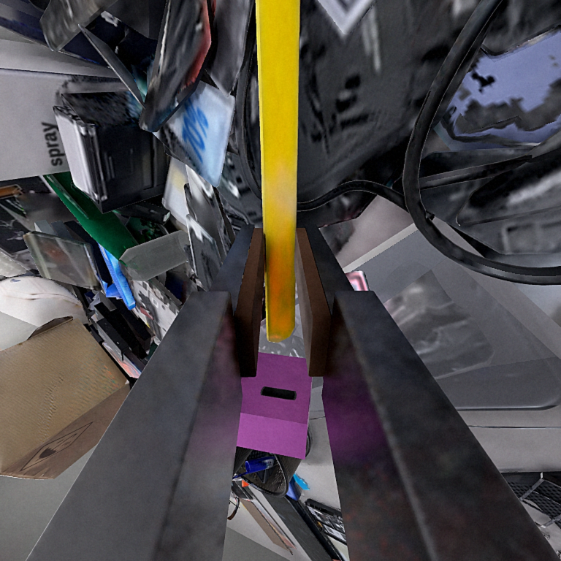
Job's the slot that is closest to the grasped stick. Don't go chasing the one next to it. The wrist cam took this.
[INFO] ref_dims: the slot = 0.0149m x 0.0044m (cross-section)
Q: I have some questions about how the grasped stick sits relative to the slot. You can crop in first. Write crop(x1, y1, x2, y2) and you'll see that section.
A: crop(150, 250, 370, 470)
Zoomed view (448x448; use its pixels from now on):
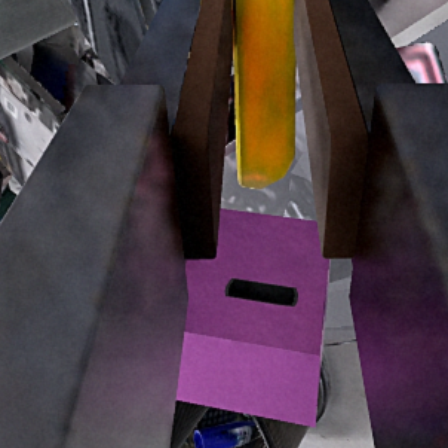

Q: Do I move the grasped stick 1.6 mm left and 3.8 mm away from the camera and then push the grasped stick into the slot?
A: No. That move goes the wrong way. Twist the grasped stick 34° clockwise, as seen from its tail end. Shift the grasped stick 1.6 mm left and 3.8 mm towards the camera. Then slide it straight in.
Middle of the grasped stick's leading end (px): (265,187)
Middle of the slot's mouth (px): (261,292)
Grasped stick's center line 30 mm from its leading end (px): (264,56)
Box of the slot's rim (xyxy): [228, 279, 294, 304]
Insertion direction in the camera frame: [0.02, 0.85, 0.53]
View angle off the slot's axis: 34°
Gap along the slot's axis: 28.6 mm
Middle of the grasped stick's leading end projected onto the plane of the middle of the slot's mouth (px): (267,277)
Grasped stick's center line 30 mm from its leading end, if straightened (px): (262,59)
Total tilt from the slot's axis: 2°
